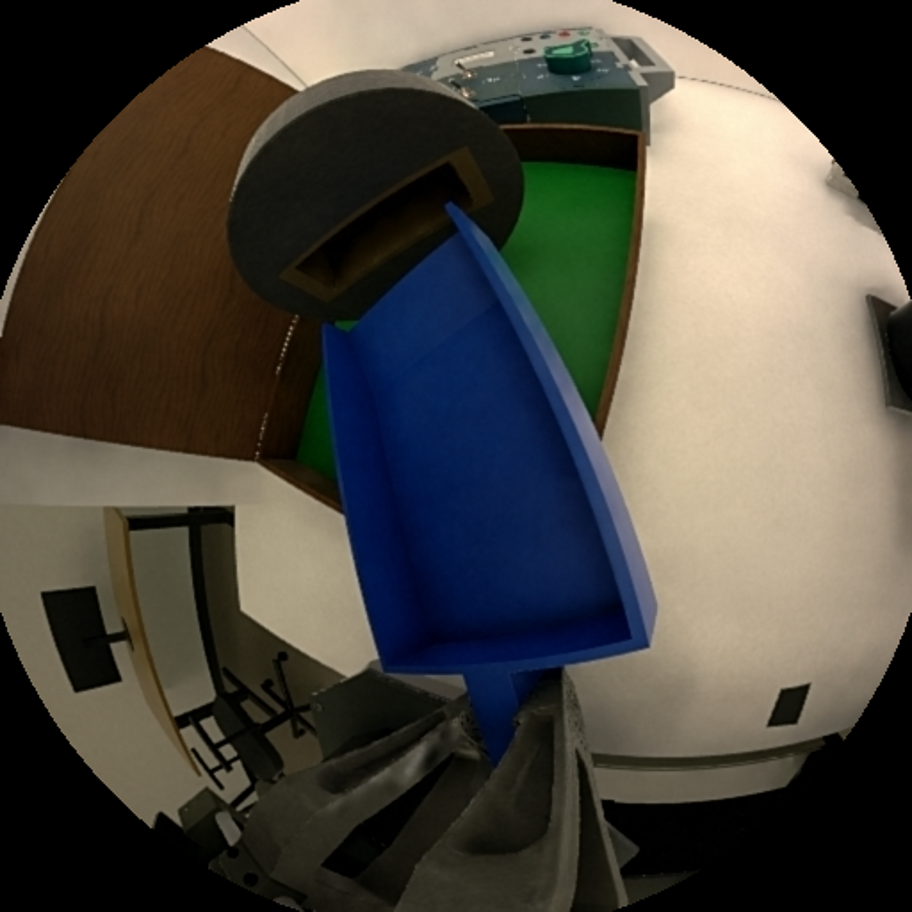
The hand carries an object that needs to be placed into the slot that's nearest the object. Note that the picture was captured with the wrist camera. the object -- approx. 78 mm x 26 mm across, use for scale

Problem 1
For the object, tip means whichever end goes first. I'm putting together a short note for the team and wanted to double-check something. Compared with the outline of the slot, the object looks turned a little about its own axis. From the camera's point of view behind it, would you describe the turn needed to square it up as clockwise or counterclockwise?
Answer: Clockwise

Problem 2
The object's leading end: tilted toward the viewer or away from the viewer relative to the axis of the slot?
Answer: away

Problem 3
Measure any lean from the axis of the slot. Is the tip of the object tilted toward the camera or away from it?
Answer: away

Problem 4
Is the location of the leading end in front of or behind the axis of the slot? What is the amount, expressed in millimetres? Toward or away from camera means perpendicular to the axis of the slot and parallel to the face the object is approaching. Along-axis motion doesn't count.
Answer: behind, 10.2 mm

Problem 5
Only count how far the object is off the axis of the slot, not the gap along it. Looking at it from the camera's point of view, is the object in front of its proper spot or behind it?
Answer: behind
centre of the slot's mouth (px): (383, 230)
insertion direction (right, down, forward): [-0.31, -0.93, 0.17]
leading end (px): (399, 280)
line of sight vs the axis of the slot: 39.0°

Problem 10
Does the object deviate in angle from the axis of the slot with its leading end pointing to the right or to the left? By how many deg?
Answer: right, 1.5°
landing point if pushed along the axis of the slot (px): (387, 246)
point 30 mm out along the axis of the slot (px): (398, 275)
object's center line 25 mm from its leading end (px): (410, 319)
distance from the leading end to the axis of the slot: 10.2 mm
